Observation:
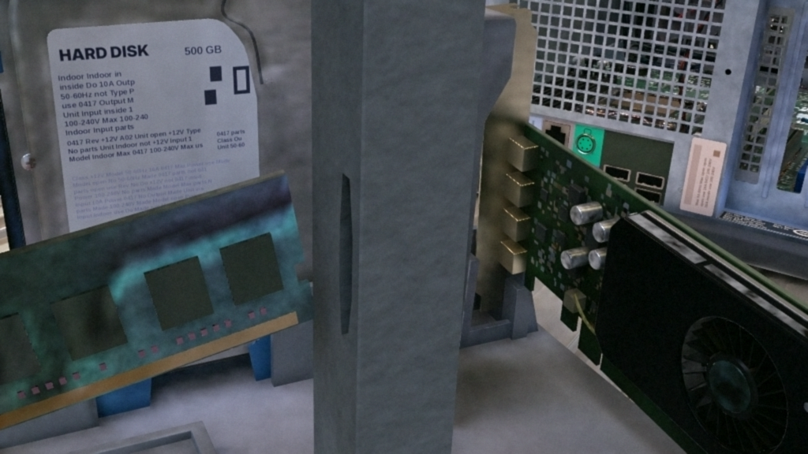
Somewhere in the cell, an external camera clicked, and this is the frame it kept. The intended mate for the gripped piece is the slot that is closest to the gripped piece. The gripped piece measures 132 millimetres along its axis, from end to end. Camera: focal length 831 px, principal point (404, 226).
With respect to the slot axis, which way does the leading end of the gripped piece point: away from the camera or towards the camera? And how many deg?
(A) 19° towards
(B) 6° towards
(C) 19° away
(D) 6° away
B
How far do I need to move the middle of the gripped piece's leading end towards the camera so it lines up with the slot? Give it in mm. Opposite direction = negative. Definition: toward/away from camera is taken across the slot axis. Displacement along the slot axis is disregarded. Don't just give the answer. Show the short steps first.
Leading end at (301, 246), slot at (345, 261)
Gap along the axis ≈ 7.7 mm
Pushed straight in, it lands at (340, 240)
Its miss has a component of 1.5 px away from the camera
Scale that way ≈ 1.85 px/mm
Offset = 1.5 / 1.85 = 0.8 mm
Final answer: 0.8
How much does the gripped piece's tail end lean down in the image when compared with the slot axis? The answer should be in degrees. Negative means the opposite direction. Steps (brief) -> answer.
Leading end at (301, 246)
30 mm back along its center line: (135, 300)
If it were straight, that would be at (129, 274)
The difference has a component of 27.0 px down in the image
At about 5.94 px/mm, that's 27.0 / 5.94 = 4.5 mm
Its tail end leans asin(4.5 / 30) = 9° that way, so its leading end points up in the image
Final answer: 9
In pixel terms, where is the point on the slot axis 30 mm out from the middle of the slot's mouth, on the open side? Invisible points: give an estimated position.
(181, 289)
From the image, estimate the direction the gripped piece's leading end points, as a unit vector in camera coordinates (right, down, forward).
[0.90, -0.30, 0.32]
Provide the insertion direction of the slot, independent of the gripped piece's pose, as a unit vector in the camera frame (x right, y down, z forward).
[0.90, -0.14, 0.41]
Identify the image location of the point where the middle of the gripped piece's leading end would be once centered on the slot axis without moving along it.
(305, 268)
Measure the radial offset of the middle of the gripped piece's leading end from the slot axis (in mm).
4.0 mm
